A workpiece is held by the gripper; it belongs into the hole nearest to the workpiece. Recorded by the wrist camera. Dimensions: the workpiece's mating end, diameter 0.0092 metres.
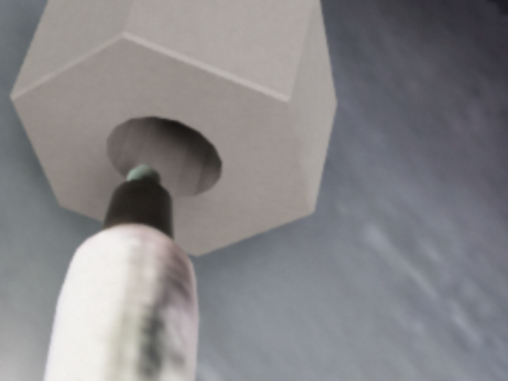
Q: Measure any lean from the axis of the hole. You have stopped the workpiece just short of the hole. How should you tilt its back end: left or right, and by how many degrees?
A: Left, 6.8°

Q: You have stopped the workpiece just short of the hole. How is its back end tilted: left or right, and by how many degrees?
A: Right, 6.8°

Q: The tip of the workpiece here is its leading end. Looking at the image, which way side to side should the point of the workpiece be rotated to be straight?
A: Right

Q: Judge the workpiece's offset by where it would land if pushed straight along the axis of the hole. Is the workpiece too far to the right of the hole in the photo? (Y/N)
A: N

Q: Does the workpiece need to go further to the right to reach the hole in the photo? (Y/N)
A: Y

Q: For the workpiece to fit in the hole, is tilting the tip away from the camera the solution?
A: No

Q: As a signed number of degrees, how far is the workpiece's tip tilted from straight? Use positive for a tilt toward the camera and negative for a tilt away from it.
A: -11.7°

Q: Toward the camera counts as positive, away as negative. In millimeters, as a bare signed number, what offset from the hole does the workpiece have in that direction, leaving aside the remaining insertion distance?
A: -3
